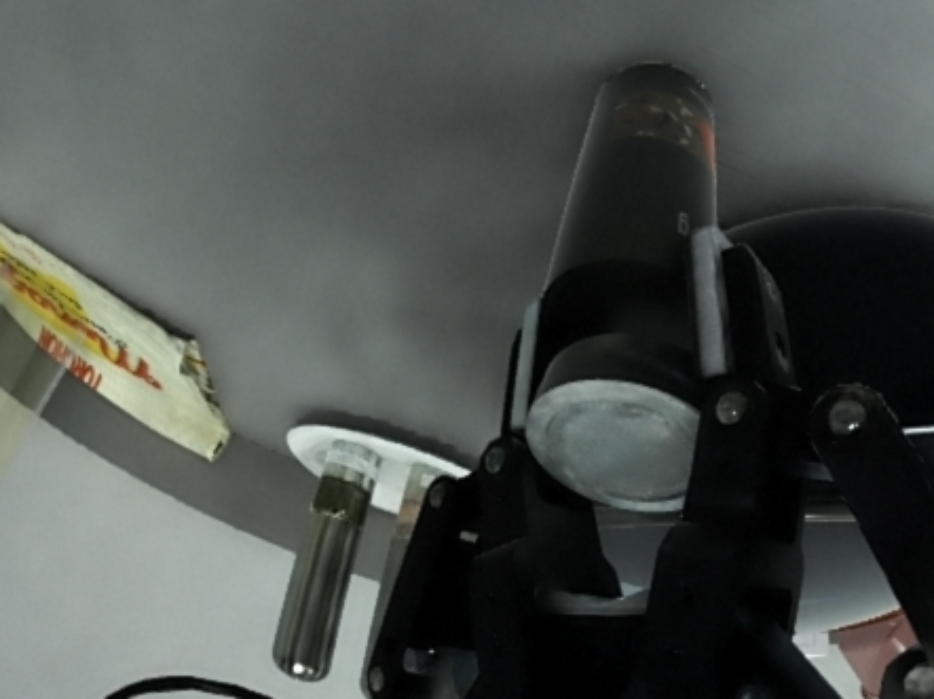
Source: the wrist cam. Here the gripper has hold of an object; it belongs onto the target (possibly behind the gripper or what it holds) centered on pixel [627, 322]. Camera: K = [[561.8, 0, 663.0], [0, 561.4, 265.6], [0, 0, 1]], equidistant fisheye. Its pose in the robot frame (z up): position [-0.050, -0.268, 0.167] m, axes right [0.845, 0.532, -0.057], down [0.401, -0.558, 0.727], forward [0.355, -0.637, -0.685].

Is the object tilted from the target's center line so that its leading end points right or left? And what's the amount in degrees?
8° right

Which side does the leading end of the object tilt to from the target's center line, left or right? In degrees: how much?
8° right

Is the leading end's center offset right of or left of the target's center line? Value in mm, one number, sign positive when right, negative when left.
4.3

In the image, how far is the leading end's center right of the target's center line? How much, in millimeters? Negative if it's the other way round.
4.3

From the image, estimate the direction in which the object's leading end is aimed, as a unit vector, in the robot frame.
[0.21, -0.11, -0.97]

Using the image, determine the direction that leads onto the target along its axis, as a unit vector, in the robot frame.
[0.00, 0.00, -1.00]

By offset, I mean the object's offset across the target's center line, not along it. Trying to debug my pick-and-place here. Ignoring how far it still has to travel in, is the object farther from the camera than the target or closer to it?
Farther

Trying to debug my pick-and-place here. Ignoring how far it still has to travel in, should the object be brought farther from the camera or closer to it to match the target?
Closer

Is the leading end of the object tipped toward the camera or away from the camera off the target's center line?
Away

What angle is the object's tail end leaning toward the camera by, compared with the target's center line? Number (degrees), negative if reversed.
11

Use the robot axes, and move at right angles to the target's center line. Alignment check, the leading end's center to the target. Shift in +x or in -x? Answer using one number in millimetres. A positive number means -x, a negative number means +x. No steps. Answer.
5.0
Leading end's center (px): (638, 407)
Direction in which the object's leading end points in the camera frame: [0.17, -0.56, 0.81]
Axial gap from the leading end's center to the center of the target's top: 19.9 mm
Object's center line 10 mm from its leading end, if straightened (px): (634, 451)
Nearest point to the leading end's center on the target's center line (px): (617, 399)
